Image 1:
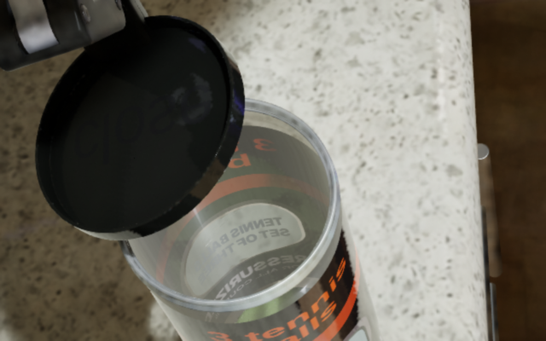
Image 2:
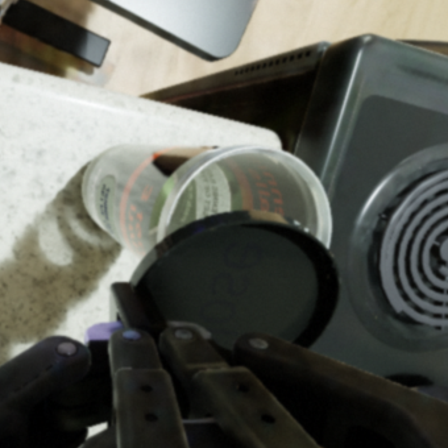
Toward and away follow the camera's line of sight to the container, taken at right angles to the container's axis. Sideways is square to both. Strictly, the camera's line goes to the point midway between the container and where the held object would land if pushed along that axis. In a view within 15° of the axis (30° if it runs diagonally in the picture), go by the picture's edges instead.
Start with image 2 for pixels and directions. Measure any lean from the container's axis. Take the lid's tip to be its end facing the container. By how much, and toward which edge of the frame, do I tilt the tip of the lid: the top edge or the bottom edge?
20° toward the bottom edge
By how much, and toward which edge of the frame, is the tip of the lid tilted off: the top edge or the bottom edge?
20° toward the top edge
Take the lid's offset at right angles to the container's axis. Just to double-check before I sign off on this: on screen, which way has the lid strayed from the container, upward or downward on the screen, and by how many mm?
Downward, 26 mm
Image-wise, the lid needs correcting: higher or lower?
Higher
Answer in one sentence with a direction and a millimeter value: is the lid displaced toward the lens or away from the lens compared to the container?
It is displaced 9 mm toward the lens.
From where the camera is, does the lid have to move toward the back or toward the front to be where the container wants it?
back
